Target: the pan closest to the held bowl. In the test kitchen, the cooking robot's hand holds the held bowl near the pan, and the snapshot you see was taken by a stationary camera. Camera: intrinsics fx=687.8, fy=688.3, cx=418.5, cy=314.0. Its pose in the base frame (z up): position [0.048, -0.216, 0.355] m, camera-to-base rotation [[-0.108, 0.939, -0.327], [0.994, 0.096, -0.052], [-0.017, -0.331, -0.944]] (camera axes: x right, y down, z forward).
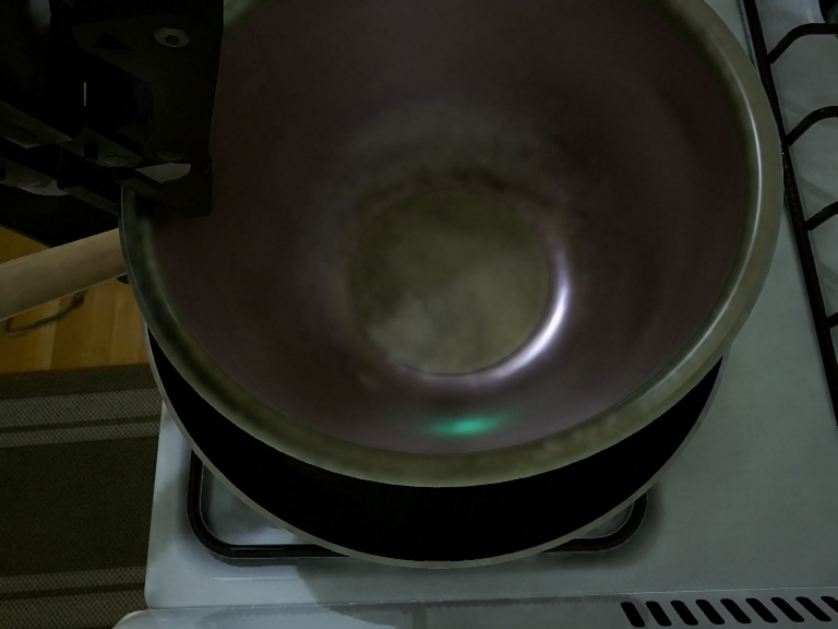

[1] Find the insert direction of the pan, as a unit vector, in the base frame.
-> [0.00, 0.00, -1.00]

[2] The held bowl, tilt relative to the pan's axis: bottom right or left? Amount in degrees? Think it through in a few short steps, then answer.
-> Bottom at (448, 279)
50 mm back along its center line: (444, 218)
If it were straight, that would be at (452, 220)
The difference has a component of 8.1 px left
At about 3.09 px/mm, that's 8.1 / 3.09 = 2.6 mm
Its top leans asin(2.6 / 50) = 3° that way, so its bottom points right
=> 3 deg right

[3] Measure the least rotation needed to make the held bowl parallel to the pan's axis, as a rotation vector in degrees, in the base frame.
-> [-3, 0, 0]

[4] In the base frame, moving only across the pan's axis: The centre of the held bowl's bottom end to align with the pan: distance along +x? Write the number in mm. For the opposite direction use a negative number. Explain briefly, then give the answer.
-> Move right ≈ -5.3 mm, along [-0.06, 1.00, 0.00]
Move farther from the camera ≈ 25.4 mm, along [-1.00, -0.06, 0.00]
x: -5.3 × -0.06 + 25.4 × -1.0 = -25.1 mm
=> -25.1

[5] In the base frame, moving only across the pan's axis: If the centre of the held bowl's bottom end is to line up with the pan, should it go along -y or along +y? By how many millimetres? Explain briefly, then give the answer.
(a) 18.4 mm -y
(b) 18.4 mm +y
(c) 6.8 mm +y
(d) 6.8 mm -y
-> Move right ≈ -5.3 mm, along [-0.06, 1.00, 0.00]
Move farther from the camera ≈ 25.4 mm, along [-1.00, -0.06, 0.00]
y: -5.3 × 1.0 + 25.4 × -0.06 = -6.8 mm
=> d

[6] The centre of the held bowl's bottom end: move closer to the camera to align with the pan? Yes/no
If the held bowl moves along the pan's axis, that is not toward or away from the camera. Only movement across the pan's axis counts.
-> No

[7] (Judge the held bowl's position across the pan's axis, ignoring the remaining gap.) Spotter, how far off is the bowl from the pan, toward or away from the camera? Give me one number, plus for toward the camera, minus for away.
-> +25.4 mm
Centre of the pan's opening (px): (437, 254)
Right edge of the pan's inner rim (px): (729, 264)
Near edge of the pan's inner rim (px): (424, 561)
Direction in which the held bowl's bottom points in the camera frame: [0.07, 0.34, 0.94]
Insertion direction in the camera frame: [0.02, 0.33, 0.94]
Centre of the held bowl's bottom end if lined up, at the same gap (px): (437, 220)
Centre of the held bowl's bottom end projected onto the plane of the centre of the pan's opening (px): (446, 308)
